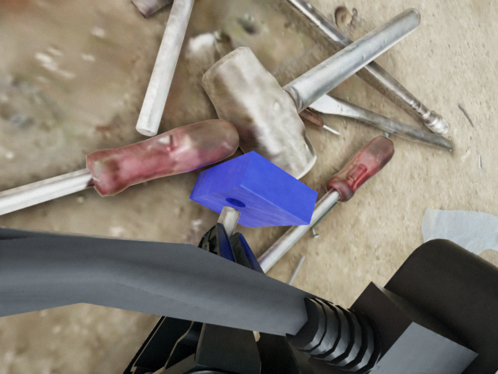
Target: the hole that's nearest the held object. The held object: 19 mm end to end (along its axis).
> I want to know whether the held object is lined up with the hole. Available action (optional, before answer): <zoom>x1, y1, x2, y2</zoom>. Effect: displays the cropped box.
<zoom>180, 150, 280, 250</zoom>
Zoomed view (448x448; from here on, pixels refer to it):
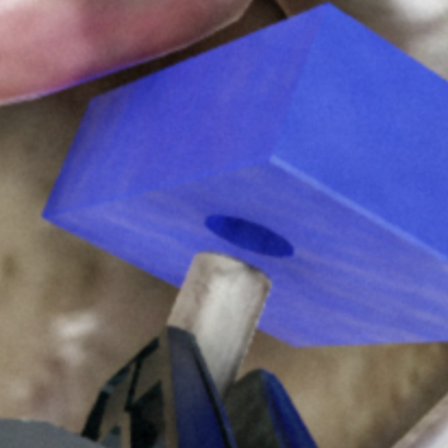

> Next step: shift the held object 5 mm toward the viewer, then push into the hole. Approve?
No. That move goes the wrong way. Tilt the held object's tail end 3° toward the viewer, pivoting on its leading end. Shift the held object 5 mm away from the viewer. Then guide it straight in.
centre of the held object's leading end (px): (235,265)
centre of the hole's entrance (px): (249,236)
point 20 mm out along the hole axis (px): (192,389)
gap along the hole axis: 5 mm
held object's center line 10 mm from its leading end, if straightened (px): (206,343)
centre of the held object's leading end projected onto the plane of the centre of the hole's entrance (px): (250,224)
